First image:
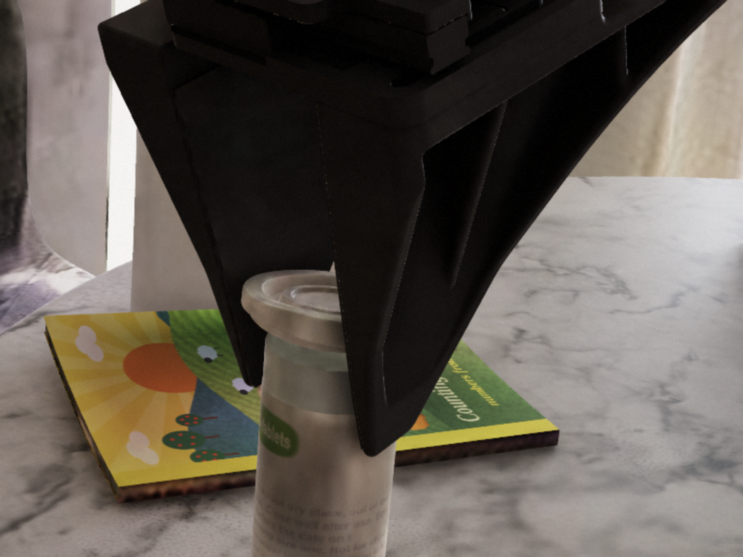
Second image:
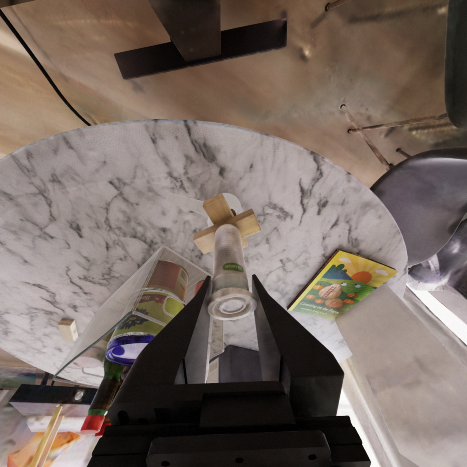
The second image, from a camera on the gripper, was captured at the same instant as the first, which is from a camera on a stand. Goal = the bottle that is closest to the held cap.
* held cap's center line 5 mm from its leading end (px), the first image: [330, 301]
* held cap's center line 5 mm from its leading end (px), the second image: [231, 306]
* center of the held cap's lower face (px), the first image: [327, 324]
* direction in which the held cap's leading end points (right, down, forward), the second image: [-0.03, -0.60, 0.80]
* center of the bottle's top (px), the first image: [335, 342]
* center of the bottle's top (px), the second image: [230, 296]
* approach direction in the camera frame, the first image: [-0.09, 0.94, 0.34]

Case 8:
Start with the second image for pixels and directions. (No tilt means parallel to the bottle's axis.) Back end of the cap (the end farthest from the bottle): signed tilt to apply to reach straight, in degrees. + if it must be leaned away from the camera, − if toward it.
-3°

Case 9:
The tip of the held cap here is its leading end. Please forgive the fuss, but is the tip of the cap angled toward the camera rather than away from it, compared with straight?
Yes
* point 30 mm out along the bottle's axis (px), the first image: [347, 199]
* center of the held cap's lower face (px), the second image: [231, 299]
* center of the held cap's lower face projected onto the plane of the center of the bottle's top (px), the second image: [231, 294]
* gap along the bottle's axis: 4.1 mm
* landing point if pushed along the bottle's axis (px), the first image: [325, 344]

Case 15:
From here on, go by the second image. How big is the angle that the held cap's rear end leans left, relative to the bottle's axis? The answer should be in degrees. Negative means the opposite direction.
2

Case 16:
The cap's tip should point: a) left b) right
a

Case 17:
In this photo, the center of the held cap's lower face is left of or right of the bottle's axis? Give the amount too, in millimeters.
0.6 mm right

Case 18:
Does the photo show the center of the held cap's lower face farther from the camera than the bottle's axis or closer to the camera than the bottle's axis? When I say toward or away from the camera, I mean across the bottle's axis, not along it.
closer

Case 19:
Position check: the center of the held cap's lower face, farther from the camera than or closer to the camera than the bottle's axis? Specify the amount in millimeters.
2.1 mm closer
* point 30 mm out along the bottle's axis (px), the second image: [232, 339]

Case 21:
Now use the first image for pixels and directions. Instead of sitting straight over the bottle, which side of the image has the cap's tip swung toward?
Left

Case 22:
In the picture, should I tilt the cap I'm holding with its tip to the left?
No
